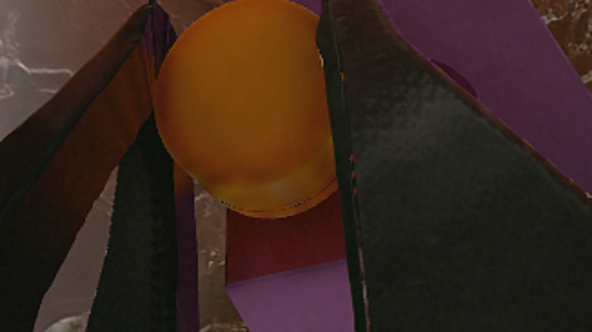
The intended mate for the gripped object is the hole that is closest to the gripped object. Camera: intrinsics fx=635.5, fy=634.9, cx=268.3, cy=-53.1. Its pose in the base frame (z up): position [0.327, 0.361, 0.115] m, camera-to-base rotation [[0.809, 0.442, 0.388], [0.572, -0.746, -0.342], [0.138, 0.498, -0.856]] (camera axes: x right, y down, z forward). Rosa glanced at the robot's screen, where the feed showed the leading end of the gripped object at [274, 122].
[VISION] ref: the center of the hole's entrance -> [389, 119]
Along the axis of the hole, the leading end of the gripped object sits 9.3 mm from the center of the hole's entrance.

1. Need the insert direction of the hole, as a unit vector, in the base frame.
[0.79, -0.61, 0.00]

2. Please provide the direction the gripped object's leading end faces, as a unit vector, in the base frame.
[0.77, -0.55, -0.33]

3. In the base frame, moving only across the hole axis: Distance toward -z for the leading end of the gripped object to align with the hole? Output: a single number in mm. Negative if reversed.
1.4

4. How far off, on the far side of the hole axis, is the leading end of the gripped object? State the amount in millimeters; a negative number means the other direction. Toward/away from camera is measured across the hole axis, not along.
-0.9

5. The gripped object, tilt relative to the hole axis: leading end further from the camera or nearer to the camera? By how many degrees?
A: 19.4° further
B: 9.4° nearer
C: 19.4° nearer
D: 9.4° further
A

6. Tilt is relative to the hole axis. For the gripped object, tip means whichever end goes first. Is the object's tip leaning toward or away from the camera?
It's leaning away from the camera.
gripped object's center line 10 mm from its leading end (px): [258, 98]
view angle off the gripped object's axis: 25.9°
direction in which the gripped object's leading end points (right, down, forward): [0.26, 0.58, 0.77]
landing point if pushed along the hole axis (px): [289, 157]
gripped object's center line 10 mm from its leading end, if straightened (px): [257, 80]
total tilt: 19.6°
